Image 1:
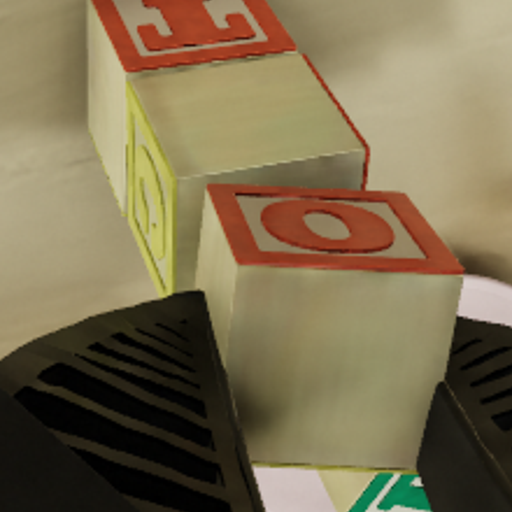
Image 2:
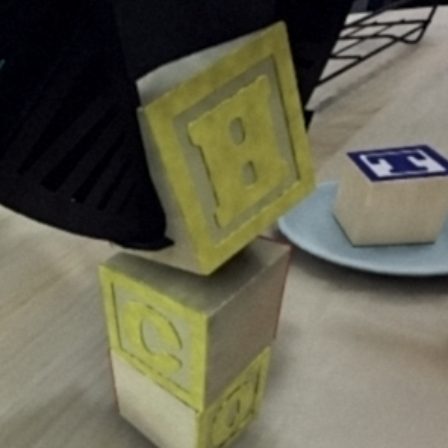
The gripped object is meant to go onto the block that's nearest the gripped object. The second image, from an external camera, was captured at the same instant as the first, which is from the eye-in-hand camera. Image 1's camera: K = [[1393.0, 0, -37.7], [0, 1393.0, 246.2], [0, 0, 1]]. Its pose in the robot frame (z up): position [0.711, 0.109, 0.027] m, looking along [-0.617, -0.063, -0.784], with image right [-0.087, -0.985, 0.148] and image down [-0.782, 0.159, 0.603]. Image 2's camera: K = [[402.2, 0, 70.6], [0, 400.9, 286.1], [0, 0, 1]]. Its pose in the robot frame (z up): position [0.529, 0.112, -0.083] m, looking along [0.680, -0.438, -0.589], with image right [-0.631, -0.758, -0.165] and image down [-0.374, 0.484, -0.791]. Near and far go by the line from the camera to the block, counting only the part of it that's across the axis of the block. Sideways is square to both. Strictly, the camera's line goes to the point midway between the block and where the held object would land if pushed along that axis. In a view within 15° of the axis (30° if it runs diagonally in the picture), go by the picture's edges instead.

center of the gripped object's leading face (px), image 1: [292, 281]
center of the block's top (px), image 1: [268, 240]
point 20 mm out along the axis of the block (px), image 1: [313, 325]
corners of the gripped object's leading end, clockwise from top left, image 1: [206, 182], [405, 191], [373, 375], [185, 366]
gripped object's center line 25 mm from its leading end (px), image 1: [328, 357]
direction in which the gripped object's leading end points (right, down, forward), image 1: [0.03, -0.38, 0.92]
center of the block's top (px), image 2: [192, 254]
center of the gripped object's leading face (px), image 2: [202, 222]
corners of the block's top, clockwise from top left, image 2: [99, 263], [182, 211], [291, 244], [206, 315]
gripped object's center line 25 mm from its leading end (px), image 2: [161, 104]
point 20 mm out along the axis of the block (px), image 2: [193, 167]
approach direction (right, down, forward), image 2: [0.16, 0.79, 0.59]
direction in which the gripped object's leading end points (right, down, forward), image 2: [0.44, 0.79, 0.44]
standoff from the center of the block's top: 8.1 mm
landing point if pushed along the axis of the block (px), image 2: [201, 254]
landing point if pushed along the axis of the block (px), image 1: [274, 248]

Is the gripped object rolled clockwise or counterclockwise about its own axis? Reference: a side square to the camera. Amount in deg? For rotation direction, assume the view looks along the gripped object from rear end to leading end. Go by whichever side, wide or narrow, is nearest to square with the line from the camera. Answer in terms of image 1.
clockwise, 30°

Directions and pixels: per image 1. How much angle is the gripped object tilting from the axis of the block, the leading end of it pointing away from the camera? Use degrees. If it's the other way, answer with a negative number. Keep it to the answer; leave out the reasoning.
+18

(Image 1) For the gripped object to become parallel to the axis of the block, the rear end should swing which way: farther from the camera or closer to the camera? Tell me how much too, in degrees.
farther, 18°

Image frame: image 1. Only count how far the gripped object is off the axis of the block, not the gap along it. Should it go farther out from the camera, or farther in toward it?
Farther in toward the camera, 2.0 mm.

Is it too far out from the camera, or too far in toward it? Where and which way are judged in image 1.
Too far out from the camera, 2.0 mm.

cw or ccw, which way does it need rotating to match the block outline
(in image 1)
ccw

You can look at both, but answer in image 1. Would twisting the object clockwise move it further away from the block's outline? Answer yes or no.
Yes
